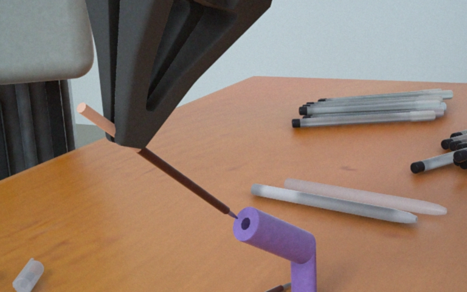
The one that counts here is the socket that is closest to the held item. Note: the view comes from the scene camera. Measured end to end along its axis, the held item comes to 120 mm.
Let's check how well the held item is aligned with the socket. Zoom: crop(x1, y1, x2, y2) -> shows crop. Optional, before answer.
crop(180, 150, 280, 250)
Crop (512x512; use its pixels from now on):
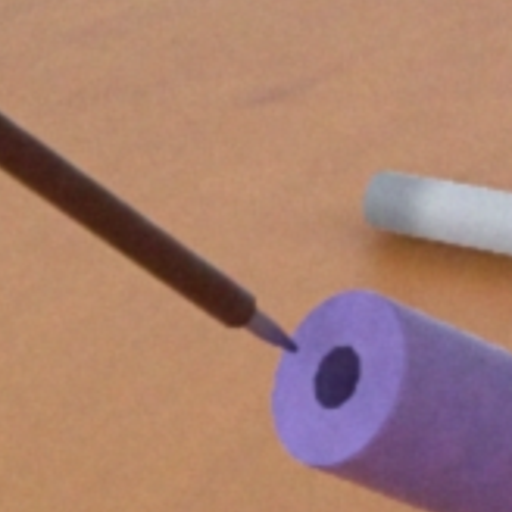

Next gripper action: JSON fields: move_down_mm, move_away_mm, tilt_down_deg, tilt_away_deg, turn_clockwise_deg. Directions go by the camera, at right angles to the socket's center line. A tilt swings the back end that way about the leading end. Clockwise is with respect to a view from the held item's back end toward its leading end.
{"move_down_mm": 0.8, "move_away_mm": -2.0, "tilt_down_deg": 7, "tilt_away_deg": 16, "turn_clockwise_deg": 0}
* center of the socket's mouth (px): [337, 377]
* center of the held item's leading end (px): [297, 351]
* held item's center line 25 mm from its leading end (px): [168, 259]
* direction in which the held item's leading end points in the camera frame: [0.45, 0.40, 0.80]
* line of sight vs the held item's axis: 33 degrees
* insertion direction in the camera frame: [0.70, 0.35, 0.62]
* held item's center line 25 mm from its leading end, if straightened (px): [99, 268]
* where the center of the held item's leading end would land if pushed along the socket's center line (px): [327, 363]
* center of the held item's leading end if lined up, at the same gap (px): [307, 364]
